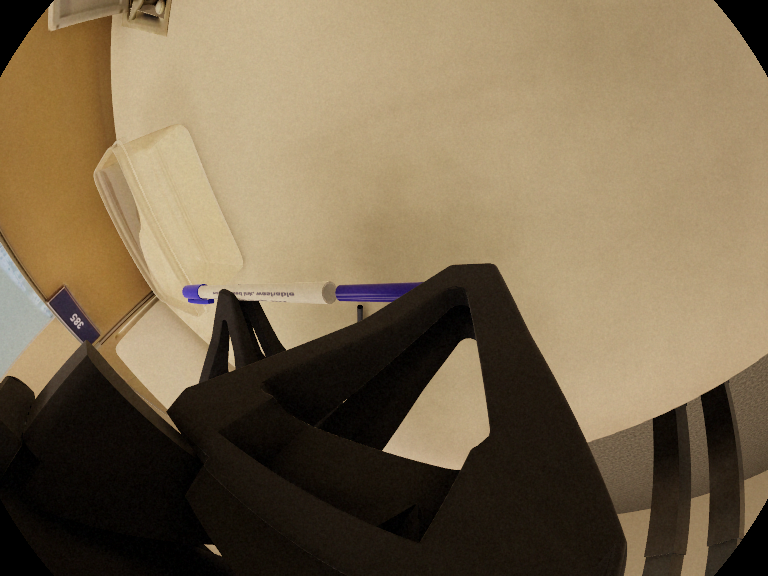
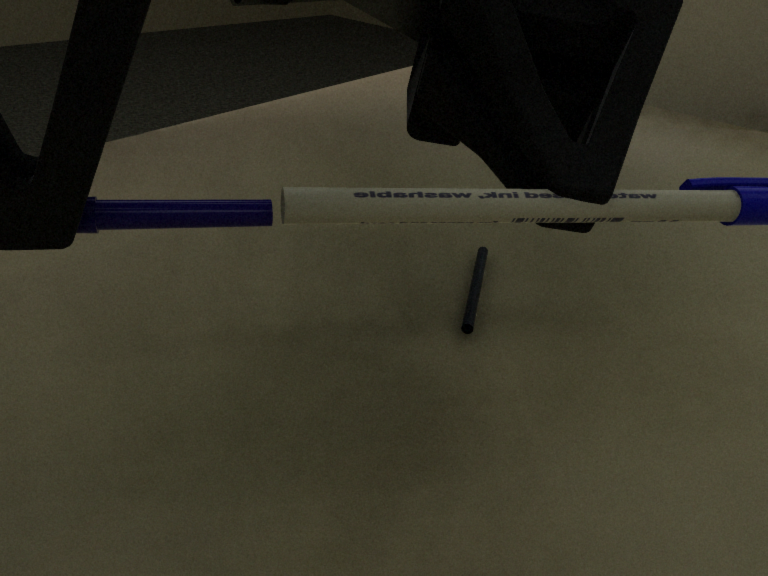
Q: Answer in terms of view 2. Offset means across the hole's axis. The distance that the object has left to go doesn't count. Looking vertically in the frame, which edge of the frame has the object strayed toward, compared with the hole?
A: The bottom edge
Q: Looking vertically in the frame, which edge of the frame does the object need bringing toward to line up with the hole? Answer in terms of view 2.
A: The top edge
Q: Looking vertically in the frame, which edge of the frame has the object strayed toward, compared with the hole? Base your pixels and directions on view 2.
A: The bottom edge
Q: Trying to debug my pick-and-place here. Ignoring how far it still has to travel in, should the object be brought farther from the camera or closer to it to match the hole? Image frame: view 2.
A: Closer
